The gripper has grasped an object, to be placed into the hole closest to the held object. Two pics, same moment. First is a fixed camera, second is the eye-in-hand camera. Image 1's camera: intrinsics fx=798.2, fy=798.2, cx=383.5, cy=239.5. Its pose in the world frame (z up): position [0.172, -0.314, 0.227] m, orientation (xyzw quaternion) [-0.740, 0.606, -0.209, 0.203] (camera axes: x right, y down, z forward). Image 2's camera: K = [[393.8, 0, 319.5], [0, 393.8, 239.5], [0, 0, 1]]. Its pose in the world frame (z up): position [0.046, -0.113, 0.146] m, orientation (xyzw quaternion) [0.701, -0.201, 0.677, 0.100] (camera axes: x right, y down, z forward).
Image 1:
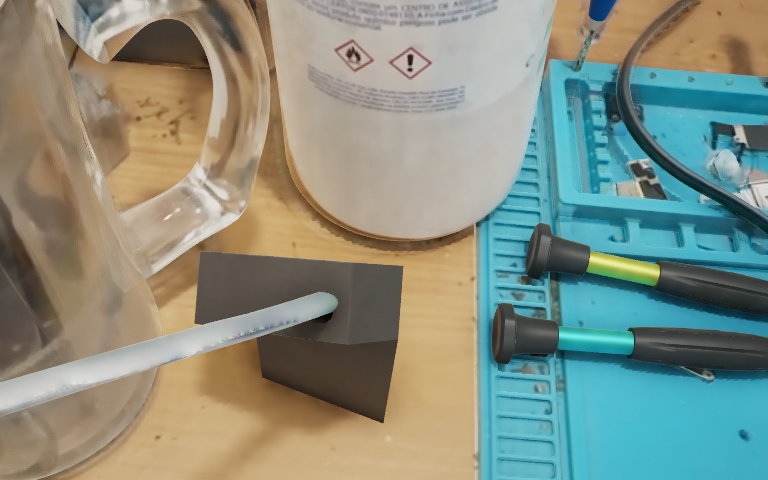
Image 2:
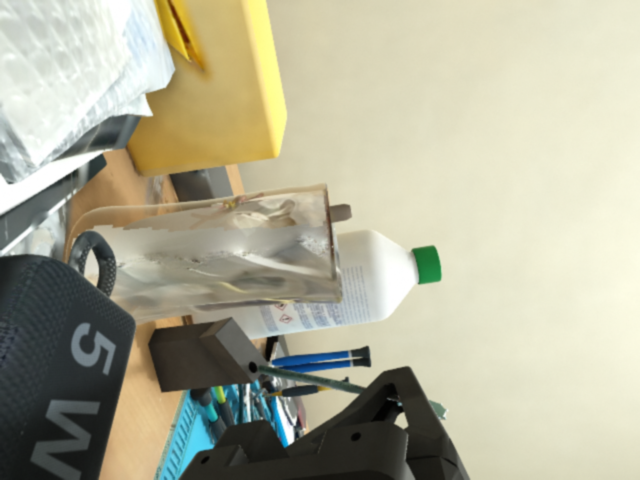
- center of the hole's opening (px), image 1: (317, 309)
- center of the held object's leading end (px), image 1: (329, 300)
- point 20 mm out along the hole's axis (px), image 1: (260, 311)
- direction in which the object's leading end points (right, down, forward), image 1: [0.42, -0.09, 0.91]
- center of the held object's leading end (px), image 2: (259, 368)
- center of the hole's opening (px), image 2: (252, 367)
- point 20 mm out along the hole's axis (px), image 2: (269, 365)
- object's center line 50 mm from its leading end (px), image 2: (302, 379)
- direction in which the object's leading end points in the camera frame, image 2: [-0.62, 0.13, 0.78]
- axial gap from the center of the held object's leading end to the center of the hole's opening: 0.0016 m
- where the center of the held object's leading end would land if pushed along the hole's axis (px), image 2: (258, 368)
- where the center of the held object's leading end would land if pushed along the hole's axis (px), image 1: (333, 300)

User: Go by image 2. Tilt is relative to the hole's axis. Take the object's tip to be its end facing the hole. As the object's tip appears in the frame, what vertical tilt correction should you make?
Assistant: Tip tilted down

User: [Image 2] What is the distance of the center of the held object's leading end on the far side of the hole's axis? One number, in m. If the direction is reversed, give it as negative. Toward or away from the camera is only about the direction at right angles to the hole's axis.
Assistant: +0.0043

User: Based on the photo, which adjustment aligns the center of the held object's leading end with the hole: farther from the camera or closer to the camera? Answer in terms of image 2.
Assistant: closer

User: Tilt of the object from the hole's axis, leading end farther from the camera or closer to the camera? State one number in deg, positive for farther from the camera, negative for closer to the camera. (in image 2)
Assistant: +3

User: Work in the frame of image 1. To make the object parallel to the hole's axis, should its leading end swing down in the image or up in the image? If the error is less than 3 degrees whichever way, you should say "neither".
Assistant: down

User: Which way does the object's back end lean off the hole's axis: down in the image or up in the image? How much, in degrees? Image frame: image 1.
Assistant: down, 9 degrees
